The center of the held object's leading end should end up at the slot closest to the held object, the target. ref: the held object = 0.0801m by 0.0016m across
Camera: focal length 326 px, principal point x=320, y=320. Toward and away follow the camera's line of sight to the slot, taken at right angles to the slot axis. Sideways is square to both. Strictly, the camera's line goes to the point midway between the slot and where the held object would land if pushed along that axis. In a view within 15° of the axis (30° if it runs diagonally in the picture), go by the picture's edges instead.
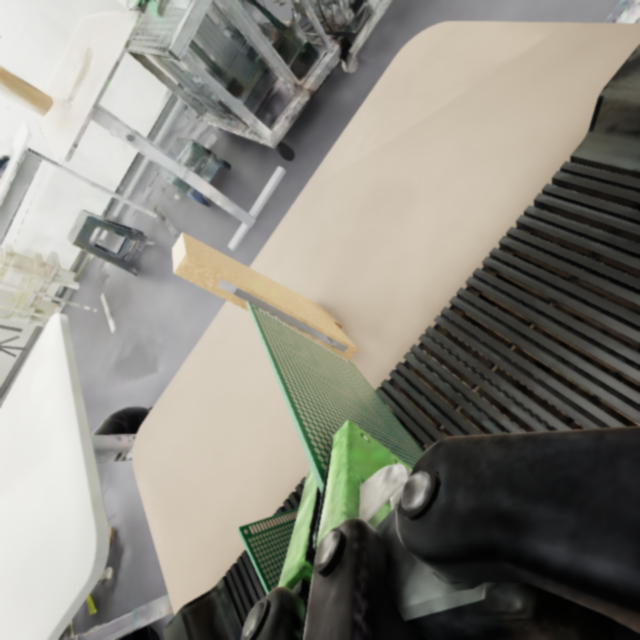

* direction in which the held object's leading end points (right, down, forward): [-0.34, -0.42, 0.84]
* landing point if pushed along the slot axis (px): x=292, y=317

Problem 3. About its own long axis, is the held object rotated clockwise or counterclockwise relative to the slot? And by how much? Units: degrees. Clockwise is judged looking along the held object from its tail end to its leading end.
clockwise, 2°

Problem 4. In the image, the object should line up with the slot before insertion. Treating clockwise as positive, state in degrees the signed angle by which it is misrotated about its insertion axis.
+2°
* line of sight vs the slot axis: 34°
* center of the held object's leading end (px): x=305, y=336

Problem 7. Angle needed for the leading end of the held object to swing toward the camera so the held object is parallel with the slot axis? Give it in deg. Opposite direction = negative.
4

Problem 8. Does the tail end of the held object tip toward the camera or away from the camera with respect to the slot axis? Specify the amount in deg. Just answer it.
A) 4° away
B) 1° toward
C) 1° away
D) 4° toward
D
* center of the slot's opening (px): x=291, y=321
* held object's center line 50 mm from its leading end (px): x=339, y=388

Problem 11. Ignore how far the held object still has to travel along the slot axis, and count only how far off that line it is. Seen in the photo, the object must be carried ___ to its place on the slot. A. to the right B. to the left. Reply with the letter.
B

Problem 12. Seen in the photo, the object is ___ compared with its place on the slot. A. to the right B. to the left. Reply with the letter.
A
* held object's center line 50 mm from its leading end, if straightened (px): x=343, y=391
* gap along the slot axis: 0.0231 m

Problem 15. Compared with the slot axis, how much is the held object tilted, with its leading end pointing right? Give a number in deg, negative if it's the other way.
1

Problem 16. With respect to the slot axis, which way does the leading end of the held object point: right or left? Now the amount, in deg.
right, 1°
